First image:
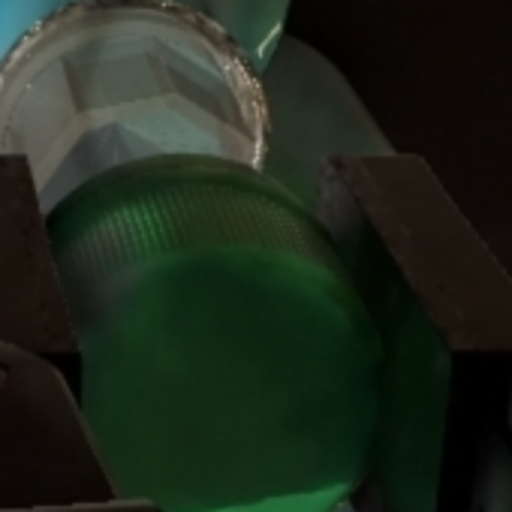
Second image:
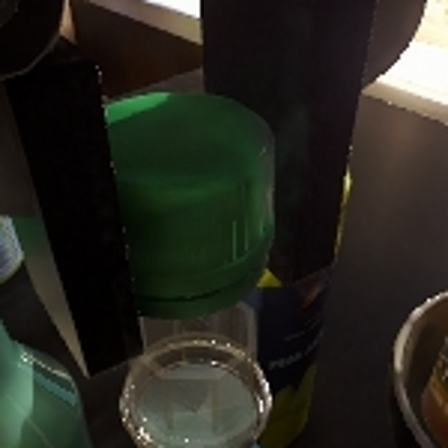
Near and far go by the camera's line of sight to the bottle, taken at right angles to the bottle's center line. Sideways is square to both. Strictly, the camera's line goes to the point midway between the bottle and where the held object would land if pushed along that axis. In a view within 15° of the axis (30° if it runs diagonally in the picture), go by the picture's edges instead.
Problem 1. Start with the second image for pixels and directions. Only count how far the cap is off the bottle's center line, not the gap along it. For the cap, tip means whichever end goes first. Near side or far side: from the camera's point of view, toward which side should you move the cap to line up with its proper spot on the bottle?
Near side

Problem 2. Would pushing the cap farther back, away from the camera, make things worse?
Yes

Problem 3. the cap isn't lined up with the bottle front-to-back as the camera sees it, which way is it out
back, away from the camera

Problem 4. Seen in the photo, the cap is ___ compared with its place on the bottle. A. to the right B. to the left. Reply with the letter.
B
